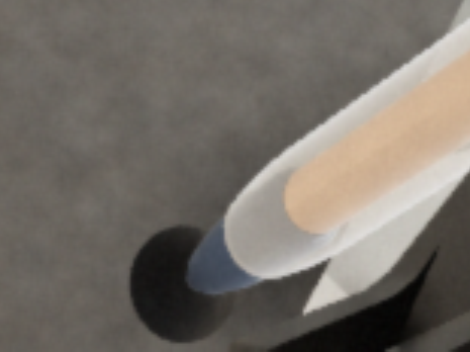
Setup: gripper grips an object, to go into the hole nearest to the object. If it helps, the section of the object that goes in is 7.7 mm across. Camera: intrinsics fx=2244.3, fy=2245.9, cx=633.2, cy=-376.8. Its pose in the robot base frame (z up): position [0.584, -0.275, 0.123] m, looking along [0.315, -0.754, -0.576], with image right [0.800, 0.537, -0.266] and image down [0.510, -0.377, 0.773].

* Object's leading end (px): (196, 280)
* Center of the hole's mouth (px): (184, 283)
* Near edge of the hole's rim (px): (132, 304)
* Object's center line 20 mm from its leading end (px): (324, 194)
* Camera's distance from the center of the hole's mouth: 17.9 cm
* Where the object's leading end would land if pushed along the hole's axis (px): (180, 286)
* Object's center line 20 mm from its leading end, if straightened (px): (311, 233)

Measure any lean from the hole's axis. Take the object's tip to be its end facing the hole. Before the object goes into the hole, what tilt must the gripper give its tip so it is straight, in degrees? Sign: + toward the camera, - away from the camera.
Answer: -5.6°

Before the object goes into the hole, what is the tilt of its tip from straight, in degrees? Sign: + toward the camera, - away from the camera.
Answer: +5.6°

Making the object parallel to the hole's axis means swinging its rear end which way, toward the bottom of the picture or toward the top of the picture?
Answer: Down

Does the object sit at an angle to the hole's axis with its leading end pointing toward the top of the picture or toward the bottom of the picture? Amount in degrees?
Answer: 6.1° down

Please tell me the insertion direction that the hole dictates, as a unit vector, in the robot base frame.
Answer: [0.00, -1.00, 0.00]

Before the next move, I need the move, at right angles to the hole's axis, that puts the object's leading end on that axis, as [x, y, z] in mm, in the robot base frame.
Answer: [0.2, 0.0, -0.3]
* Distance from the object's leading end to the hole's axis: 0.3 mm
